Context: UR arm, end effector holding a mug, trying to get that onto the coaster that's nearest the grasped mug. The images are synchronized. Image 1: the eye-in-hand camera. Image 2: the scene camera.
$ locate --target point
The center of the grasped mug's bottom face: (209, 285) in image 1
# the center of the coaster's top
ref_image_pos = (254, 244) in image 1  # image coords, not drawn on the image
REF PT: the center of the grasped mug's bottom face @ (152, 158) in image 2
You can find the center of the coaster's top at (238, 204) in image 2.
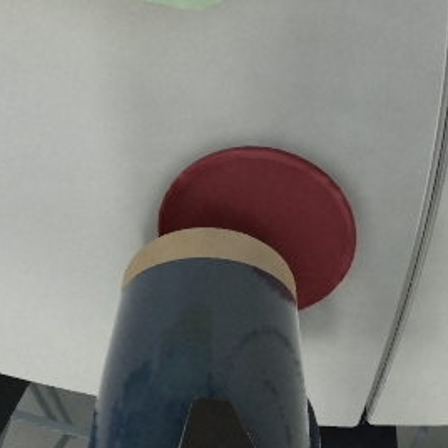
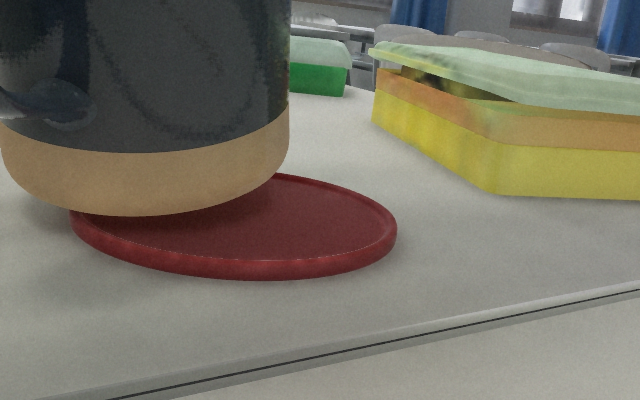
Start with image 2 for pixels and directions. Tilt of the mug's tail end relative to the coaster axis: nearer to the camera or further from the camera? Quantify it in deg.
Nearer, 11°

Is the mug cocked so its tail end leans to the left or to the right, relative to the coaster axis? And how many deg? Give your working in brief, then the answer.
Leading end at (152, 158)
30 mm back along its center line: (144, 55)
If it were straight, that would be at (156, 51)
The difference has a component of 10.4 px to the left
At about 3.79 px/mm, that's 10.4 / 3.79 = 2.7 mm
Its tail end leans asin(2.7 / 30) = 5° that way, so its leading end points to the right
So: Left, 5°

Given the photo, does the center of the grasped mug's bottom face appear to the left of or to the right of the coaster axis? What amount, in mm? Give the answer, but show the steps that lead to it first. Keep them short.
Leading end at (152, 158), coaster at (238, 204)
Gap along the axis ≈ 9.3 mm
Pushed straight on, it lands at (151, 189)
Its miss has a component of 87.4 px to the left
Scale that way ≈ 3.55 px/mm
Offset = 87.4 / 3.55 = 24.6 mm
So: Left, 24.6 mm

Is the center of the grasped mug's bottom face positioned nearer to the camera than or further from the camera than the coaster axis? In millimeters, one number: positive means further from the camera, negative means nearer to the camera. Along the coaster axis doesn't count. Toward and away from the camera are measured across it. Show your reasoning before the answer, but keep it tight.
Image 2: leading end at (152, 158), coaster at (238, 204)
Image 1: leading end at (209, 285), coaster at (254, 244)
Let g be the gap along the axis, d the offset away from image 2's camera, and s the offset to the right in image 2
s ≈ -24.6 mm
In image 2 it looks 11.6 mm out along the axis: 0.96 g + 0.28 d + 0.02 s = 11.6
In image 1 it looks -16.8 mm across the axis (right is positive): -0.97 d + 0.24 s = -16.8
Solving: g = 9.3 mm, d = 11.2 mm
So: 11.2
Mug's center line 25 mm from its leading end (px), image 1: (206, 330)
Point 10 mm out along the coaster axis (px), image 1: (252, 257)
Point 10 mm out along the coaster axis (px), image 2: (240, 170)
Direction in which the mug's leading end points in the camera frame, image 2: [-0.04, 0.89, 0.46]
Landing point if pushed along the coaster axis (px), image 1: (213, 272)

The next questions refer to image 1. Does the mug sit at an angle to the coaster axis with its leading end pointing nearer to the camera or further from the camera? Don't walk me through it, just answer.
Nearer

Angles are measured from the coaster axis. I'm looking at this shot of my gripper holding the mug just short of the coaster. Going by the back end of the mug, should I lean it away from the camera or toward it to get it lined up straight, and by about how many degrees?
Toward the camera, 7°
